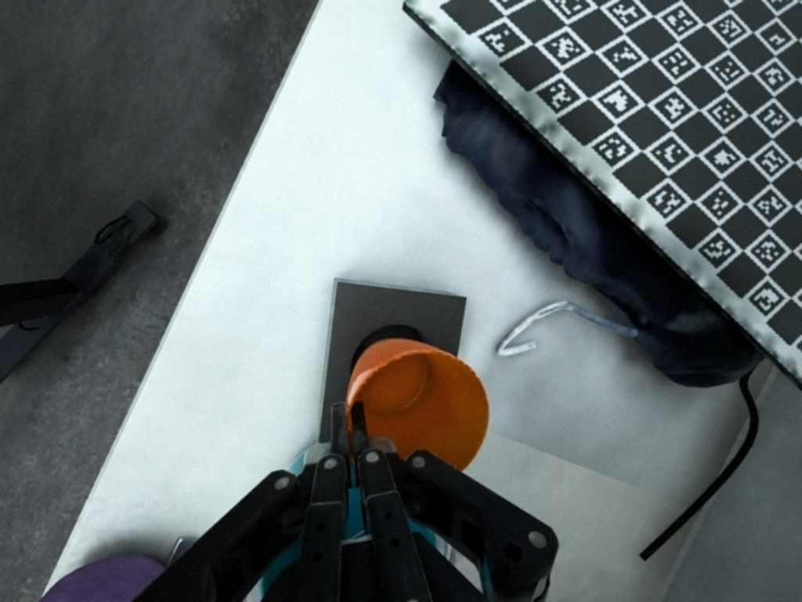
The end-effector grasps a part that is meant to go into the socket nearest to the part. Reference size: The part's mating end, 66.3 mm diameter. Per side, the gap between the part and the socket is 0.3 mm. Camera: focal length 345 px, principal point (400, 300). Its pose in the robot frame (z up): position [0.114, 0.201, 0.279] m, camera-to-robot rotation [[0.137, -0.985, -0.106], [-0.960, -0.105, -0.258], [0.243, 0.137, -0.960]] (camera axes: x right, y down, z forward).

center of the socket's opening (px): (395, 369)
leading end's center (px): (389, 372)
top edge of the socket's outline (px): (395, 324)
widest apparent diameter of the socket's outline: 92 px
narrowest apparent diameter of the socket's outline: 84 px
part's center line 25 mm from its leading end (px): (397, 385)
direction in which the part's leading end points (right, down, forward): [-0.24, -0.14, 0.96]
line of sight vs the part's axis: 23°
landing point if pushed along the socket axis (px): (389, 371)
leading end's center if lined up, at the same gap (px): (396, 369)
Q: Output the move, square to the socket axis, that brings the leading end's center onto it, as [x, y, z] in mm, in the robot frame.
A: [2.4, -4.5, 0.0]
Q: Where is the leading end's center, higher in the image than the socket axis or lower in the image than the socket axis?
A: lower
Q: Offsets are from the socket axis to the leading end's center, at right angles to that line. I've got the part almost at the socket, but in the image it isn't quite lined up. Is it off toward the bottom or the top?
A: bottom
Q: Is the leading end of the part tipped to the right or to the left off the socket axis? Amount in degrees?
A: 0°
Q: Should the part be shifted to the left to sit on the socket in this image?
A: No
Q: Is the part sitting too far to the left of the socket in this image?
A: Yes
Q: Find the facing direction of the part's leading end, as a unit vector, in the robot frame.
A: [0.00, -0.01, -1.00]
